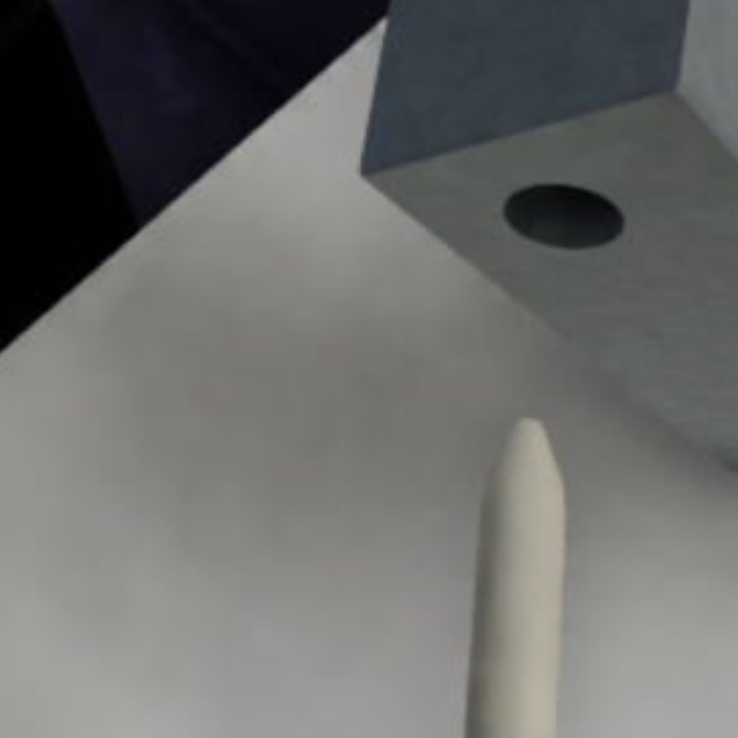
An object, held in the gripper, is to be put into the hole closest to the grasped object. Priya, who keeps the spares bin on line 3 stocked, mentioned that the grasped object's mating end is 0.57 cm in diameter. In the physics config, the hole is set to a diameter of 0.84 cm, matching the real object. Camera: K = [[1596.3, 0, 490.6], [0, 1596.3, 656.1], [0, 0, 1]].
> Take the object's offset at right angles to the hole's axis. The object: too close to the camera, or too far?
Too close
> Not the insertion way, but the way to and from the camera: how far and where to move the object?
1.9 mm farther from the camera
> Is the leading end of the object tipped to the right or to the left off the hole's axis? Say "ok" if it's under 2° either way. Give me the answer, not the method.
left
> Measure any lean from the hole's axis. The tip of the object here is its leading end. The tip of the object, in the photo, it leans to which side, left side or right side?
left
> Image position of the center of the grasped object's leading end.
[527, 424]
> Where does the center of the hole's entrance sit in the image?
[563, 217]
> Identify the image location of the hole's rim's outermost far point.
[559, 247]
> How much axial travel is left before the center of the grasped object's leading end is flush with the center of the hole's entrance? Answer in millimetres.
16.4 mm
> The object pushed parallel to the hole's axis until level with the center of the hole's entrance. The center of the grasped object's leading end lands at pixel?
[560, 203]
